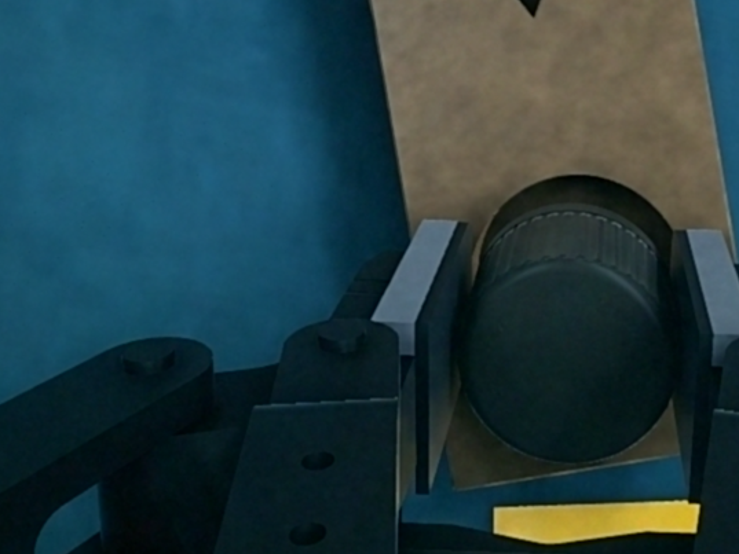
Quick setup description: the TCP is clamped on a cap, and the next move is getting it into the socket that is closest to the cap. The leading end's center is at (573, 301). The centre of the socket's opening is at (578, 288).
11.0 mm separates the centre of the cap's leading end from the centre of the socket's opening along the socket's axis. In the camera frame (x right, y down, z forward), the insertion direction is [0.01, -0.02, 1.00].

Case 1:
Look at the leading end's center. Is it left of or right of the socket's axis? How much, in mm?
Left, 1 mm
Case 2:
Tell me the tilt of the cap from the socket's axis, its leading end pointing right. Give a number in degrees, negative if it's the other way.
1
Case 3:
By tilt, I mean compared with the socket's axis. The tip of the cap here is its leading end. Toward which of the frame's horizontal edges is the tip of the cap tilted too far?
Toward the top edge
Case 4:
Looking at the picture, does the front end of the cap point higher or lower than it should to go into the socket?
higher
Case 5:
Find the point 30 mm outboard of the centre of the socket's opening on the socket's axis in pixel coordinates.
(573, 331)
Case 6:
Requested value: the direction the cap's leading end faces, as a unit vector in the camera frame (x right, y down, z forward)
[0.02, -0.27, 0.96]
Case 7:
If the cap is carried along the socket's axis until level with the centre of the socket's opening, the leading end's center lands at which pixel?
(575, 287)
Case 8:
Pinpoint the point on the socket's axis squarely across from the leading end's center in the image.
(577, 302)
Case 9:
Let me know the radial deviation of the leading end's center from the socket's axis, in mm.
1 mm
